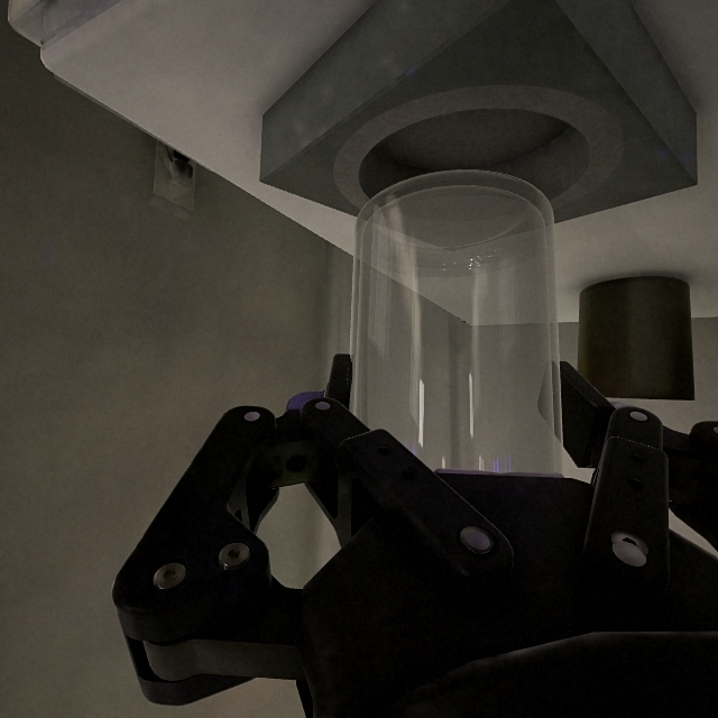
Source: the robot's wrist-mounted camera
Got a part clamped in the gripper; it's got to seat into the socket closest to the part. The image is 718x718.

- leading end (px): (449, 217)
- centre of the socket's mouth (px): (466, 179)
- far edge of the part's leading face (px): (449, 251)
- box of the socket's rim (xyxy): [358, 108, 590, 221]
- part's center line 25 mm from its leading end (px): (449, 278)
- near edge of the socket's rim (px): (471, 109)
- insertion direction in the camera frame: [0.03, -1.00, 0.06]
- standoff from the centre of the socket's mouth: 5.9 mm
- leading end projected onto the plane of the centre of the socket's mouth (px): (449, 202)
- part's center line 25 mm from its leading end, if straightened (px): (447, 280)
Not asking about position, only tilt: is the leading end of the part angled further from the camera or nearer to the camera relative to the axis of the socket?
further
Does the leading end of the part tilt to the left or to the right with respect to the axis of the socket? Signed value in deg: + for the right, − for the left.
-1
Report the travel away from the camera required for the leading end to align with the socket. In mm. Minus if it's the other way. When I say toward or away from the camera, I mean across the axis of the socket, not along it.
-18.3
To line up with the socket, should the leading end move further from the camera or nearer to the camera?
nearer
